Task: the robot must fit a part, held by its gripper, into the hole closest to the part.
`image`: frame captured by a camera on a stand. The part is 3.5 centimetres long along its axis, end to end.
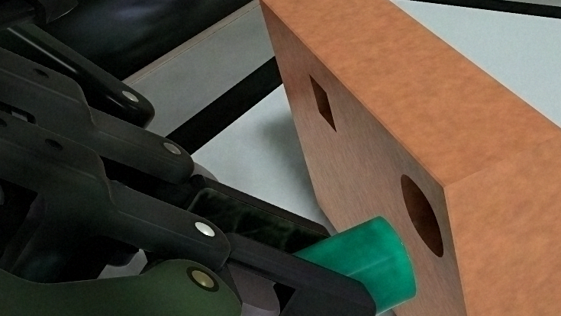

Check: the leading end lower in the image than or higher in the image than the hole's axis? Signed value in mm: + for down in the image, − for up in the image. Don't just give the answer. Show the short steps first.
Leading end at [397, 255], hole at [421, 215]
Gap along the axis ≈ 8.7 mm
Pushed straight in, it lands at [431, 239]
Its miss has a component of 25.8 px down in the image
Scale that way ≈ 4.48 px/mm
Offset = 25.8 / 4.48 = 5.8 mm
Answer: +5.8
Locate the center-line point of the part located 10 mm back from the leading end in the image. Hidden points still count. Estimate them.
[357, 274]
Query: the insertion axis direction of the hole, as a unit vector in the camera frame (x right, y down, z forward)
[0.89, -0.37, 0.28]
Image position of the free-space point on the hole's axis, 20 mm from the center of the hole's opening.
[341, 252]
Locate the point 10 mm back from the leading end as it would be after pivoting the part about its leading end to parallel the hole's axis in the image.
[357, 274]
